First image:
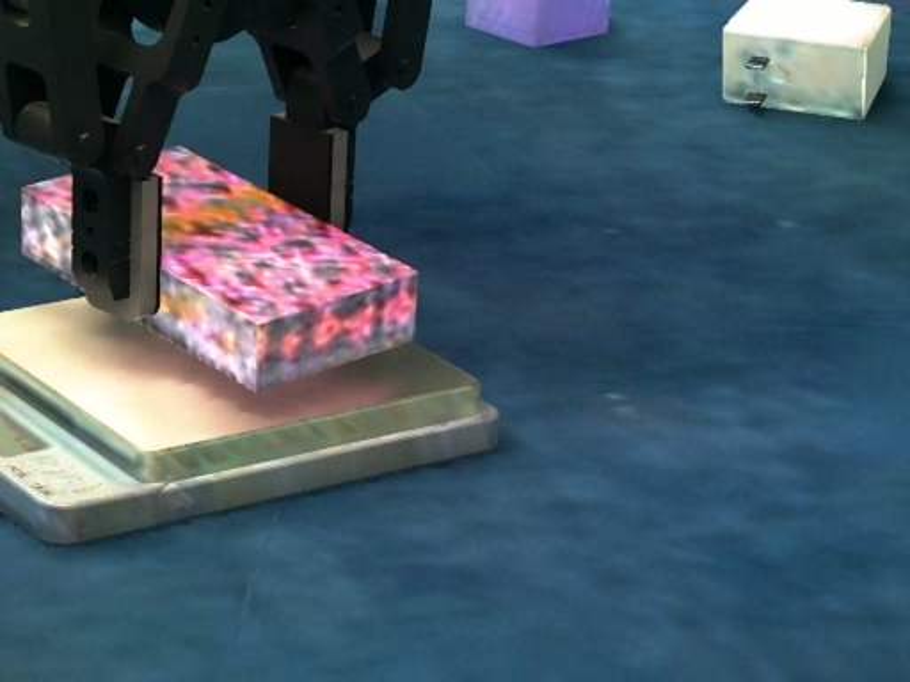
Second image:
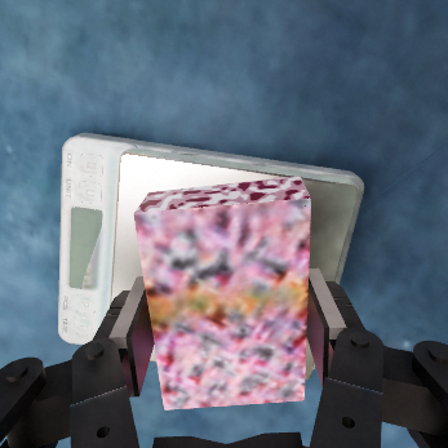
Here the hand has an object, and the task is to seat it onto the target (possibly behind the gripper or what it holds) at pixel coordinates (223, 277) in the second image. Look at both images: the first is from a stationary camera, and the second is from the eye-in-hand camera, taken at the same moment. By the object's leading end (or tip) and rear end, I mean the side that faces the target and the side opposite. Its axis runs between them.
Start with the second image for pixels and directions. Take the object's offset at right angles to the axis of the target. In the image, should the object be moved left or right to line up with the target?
Left
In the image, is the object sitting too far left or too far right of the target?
Right
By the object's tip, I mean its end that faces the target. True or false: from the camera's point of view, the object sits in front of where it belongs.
True
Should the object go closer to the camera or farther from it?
Farther
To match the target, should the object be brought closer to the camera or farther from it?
Farther
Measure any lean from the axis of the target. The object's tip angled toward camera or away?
toward
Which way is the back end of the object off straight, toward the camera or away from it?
Away from the camera, by 6°.
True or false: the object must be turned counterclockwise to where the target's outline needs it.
False
